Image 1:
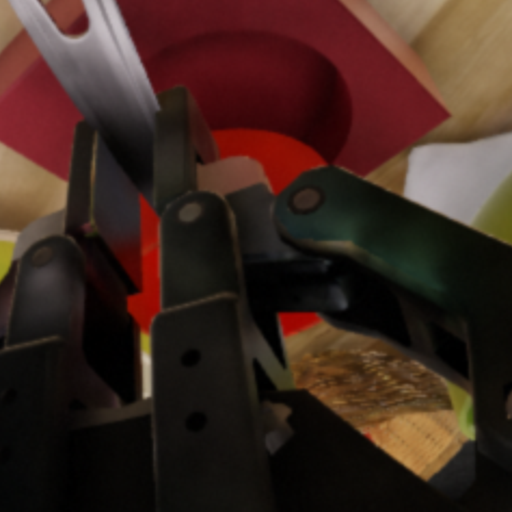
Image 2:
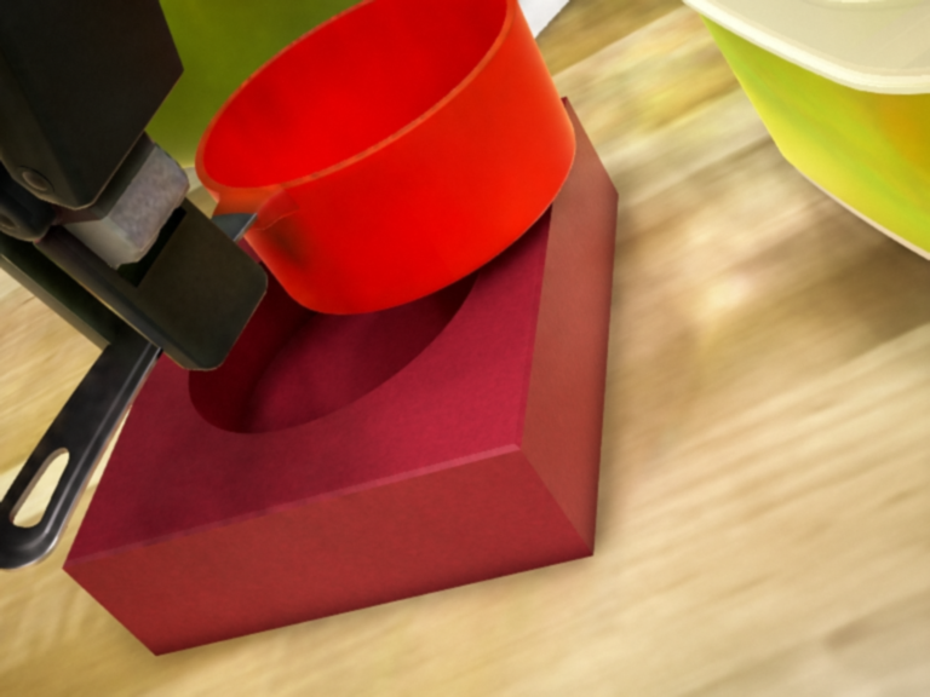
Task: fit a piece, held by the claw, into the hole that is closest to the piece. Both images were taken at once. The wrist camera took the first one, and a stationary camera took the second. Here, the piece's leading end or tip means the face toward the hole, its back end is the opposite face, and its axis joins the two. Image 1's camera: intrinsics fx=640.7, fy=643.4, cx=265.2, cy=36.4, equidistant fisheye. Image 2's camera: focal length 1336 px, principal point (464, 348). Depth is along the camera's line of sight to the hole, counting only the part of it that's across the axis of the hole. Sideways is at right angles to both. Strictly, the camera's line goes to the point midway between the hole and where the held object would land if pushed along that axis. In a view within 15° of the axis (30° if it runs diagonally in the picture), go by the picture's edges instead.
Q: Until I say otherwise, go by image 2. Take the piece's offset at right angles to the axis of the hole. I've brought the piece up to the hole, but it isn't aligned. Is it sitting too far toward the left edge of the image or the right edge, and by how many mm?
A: The right edge, 28.2 mm
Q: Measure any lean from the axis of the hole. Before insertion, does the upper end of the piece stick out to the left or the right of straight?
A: right
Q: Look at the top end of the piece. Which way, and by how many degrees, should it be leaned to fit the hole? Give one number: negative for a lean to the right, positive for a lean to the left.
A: +2°
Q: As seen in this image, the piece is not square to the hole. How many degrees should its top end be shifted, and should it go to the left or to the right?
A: 2 degrees, to the left
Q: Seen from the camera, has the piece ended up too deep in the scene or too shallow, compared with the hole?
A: Too deep
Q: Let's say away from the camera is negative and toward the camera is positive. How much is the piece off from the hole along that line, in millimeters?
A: -6.5 mm
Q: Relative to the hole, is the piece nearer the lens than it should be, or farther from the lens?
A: Farther
